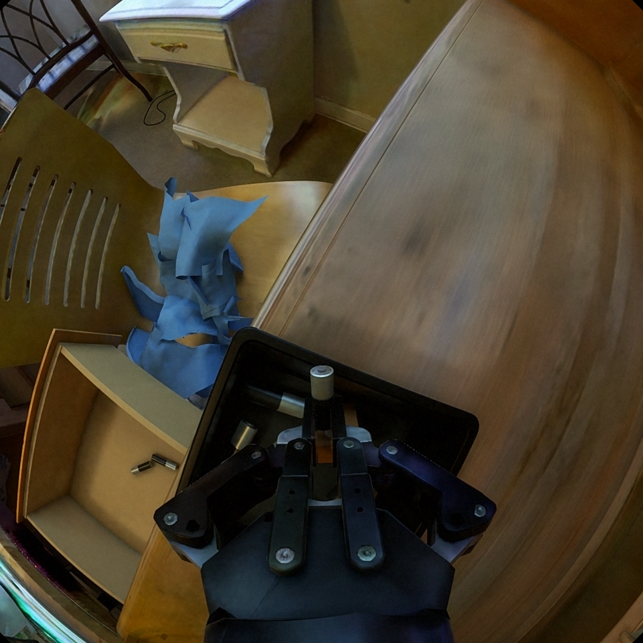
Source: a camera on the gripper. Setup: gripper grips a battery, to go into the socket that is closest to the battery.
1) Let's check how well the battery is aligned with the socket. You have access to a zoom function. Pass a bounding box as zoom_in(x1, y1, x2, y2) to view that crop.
zoom_in(270, 360, 370, 460)
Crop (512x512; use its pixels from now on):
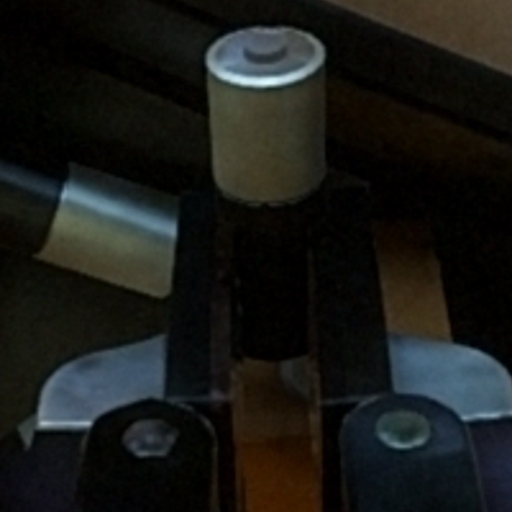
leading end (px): (276, 335)
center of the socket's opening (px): (345, 368)
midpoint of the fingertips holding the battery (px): (273, 255)
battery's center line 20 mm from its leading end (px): (271, 214)
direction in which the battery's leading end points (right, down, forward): [0.03, 0.87, 0.49]
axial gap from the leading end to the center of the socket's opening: 9.9 mm
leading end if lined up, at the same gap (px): (345, 316)
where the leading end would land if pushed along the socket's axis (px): (278, 387)
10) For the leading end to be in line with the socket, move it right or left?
right
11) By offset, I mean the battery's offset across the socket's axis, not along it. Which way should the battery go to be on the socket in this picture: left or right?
right
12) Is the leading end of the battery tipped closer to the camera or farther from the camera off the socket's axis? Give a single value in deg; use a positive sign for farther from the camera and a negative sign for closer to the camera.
-1
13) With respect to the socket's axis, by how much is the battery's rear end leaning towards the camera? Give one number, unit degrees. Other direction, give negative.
-1
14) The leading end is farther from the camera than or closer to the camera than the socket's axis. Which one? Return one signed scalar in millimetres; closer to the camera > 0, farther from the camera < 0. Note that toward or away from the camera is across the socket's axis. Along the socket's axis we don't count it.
+2.8
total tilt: 1°
